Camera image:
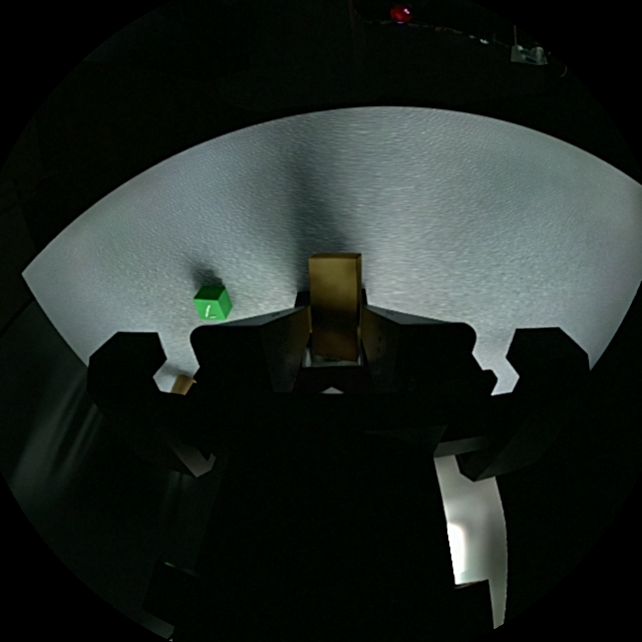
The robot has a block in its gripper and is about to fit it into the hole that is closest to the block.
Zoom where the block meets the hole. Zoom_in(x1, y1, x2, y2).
zoom_in(260, 230, 440, 410)
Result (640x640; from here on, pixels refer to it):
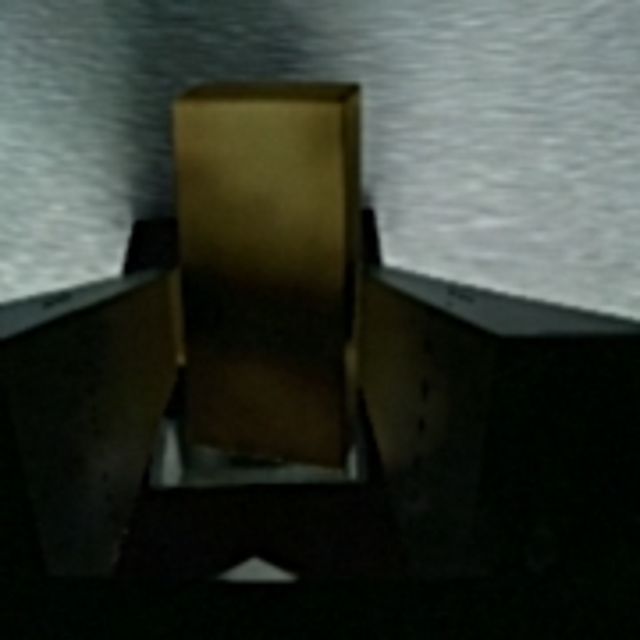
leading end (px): (271, 443)
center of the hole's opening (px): (258, 450)
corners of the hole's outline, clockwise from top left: (169, 421), (351, 415), (355, 480), (161, 485)
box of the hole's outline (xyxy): [161, 415, 355, 485]
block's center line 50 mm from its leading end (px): (255, 193)
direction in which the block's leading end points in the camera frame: [0.08, 0.87, 0.48]
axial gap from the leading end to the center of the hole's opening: 4.7 mm
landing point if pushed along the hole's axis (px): (273, 459)
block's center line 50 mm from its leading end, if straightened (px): (248, 224)
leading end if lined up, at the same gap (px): (256, 434)

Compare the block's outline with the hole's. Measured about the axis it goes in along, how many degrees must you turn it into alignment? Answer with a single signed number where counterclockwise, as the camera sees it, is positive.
+19 degrees

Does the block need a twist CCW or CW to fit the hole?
It needs a 19° twist CCW.

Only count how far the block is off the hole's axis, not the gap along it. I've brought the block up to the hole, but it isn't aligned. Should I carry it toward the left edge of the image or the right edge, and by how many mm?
The left edge, 2.5 mm

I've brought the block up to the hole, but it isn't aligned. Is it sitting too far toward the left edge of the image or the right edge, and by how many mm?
The right edge, 2.5 mm

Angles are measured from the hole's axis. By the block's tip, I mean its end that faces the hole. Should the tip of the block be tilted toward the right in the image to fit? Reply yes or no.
yes

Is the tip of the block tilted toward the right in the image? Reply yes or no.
no

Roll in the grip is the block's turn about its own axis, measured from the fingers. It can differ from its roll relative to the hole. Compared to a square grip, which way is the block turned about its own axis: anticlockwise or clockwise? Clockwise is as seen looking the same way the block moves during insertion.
clockwise

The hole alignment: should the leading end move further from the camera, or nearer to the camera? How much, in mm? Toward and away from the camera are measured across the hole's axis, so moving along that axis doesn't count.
further, 2.8 mm

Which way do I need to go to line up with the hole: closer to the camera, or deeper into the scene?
Deeper into the scene.

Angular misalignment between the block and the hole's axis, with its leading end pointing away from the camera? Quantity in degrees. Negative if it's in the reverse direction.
-12

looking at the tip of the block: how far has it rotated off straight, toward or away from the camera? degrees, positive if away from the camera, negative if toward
-12°

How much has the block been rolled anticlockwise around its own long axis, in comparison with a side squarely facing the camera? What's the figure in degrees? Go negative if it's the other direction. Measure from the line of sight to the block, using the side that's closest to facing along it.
-22
